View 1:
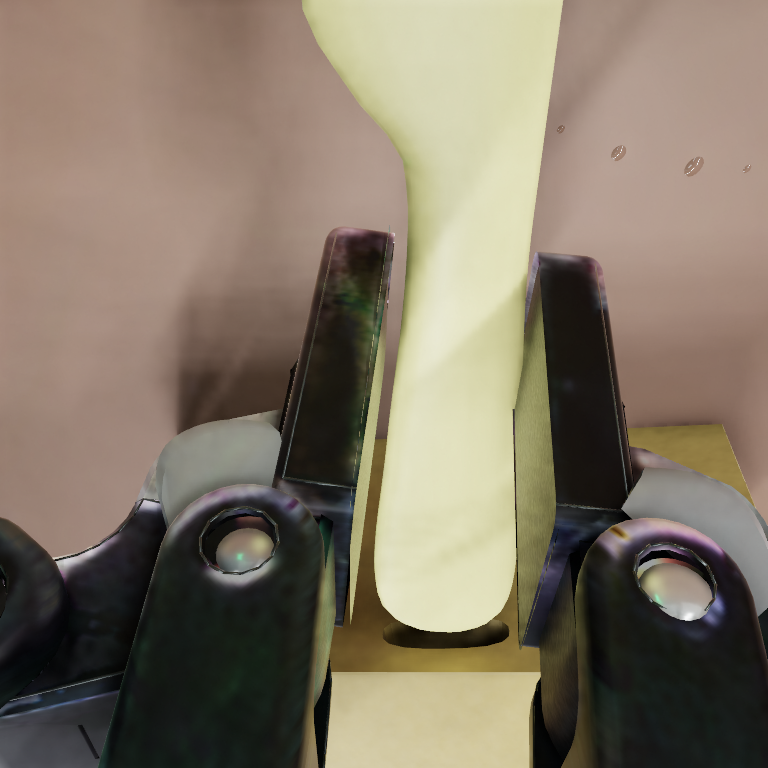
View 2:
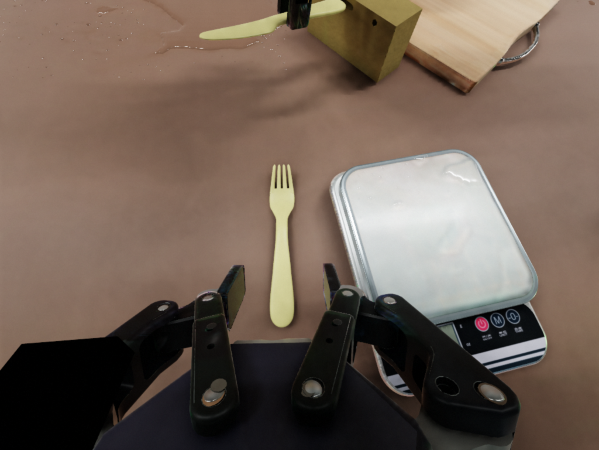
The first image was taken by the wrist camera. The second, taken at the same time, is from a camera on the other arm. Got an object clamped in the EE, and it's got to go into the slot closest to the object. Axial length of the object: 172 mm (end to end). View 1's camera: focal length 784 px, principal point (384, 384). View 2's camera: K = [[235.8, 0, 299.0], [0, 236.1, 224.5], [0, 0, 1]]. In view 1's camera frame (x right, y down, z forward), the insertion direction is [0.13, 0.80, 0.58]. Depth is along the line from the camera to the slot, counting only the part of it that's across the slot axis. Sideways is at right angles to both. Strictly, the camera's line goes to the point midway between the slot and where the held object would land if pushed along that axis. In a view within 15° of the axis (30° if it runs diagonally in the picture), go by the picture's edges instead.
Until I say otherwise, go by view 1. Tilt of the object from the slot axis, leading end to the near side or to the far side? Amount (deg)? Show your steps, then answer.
If it were straight, the object would be seen about 37° from end-on
It's seen about 29° from end-on
Its back end leans 37 - 29 = 8° to the near side, so its leading end points to the far side
Final answer: 8° to the far side
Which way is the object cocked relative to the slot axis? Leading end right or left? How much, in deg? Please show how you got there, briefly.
Leading end at (439, 625)
50 mm back along its center line: (456, 443)
If it were straight, that would be at (407, 410)
The difference has a component of 42.6 px right
At about 7.09 px/mm, that's 42.6 / 7.09 = 6.0 mm
Its back end leans asin(6.0 / 50) = 7° that way, so its leading end points left
Final answer: 7° left
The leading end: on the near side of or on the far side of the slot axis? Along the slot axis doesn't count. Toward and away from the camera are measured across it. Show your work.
View 1: leading end at (439, 625), slot at (445, 632)
View 2: leading end at (343, 3), slot at (345, 3)
Let g be the gap along the axis, d the offset away from view 1's camera, and s the offset to the right in view 1
s ≈ -0.9 mm
In view 1 it looks 1.3 mm out along the axis: 0.59 g + 0.8 d = 1.3
In view 2 it looks -1.0 mm across the axis (down is positive): 0.86 d - 0.51 s = -1.0
Solving: g = 4.5 mm, d = -1.7 mm
Final answer: Near side
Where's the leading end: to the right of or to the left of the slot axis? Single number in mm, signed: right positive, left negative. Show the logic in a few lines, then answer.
Leading end at (439, 625), slot at (445, 632)
Gap along the axis ≈ 4.5 mm
Pushed straight in, it lands at (441, 640)
Its miss has a component of 4.9 px left
Scale that way ≈ 5.38 px/mm
Offset = 4.9 / 5.38 = 0.9 mm
Final answer: -0.9
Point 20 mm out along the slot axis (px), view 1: (435, 560)
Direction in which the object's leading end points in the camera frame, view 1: [0.00, 0.72, 0.70]
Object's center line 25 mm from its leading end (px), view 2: (326, 8)
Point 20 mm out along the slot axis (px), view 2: (333, 11)
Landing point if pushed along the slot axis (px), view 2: (346, 2)
